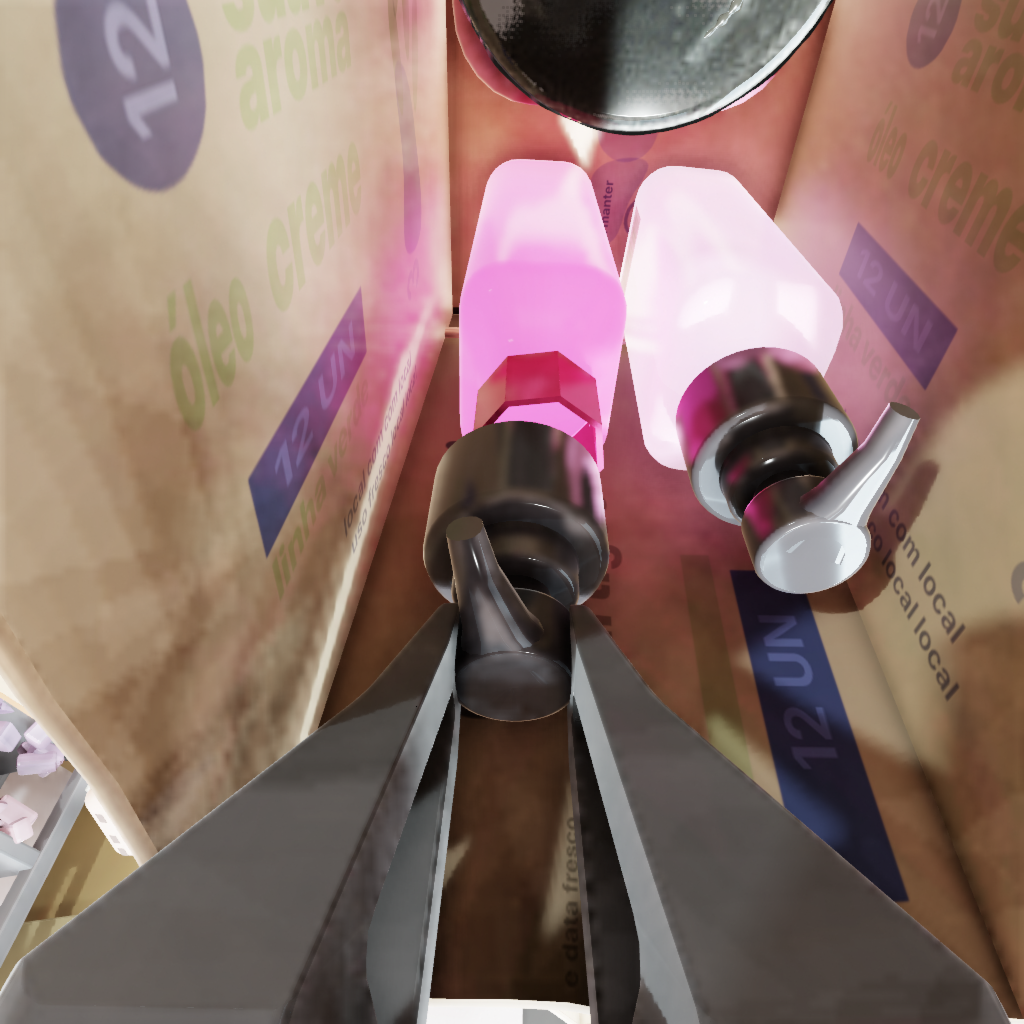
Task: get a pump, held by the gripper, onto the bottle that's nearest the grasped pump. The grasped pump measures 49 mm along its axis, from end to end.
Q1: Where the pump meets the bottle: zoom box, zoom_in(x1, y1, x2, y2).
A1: zoom_in(270, 290, 680, 700)
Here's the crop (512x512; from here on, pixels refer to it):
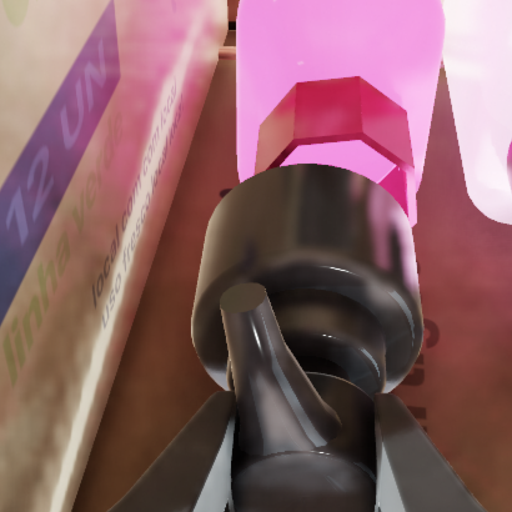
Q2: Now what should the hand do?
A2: Move the pump 4.6 mm right and 3.5 mm towards the camera. Then guide it straight on.
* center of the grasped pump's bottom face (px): (309, 250)
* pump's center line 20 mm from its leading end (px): (307, 334)
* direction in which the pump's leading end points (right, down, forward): [0.02, -0.66, 0.75]
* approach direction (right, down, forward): [0.02, -0.66, 0.75]
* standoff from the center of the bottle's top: 8.6 mm
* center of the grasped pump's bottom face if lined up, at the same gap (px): (336, 234)
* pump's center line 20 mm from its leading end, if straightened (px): (306, 333)
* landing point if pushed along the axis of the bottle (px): (309, 219)
